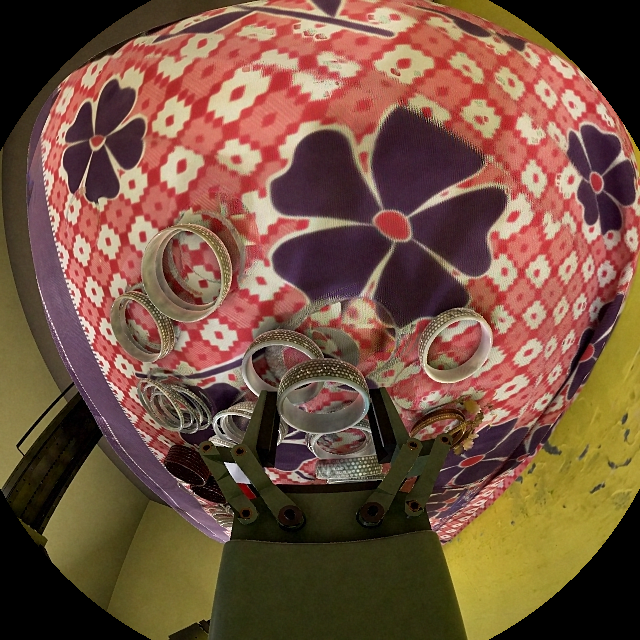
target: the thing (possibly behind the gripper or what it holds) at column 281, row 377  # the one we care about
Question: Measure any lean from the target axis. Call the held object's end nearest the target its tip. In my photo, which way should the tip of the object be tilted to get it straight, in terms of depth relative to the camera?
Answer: Away from the camera
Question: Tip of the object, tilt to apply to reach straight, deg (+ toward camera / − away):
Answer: -5°
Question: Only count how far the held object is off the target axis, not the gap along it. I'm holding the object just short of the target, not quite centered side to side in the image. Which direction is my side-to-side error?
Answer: Rightward.
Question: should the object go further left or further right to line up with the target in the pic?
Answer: further left
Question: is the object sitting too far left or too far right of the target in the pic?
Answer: too far right
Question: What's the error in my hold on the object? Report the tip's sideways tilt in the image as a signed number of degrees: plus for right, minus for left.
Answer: -5°
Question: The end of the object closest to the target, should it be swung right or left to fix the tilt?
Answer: It should be swung right.
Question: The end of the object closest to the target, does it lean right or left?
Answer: It leans left.
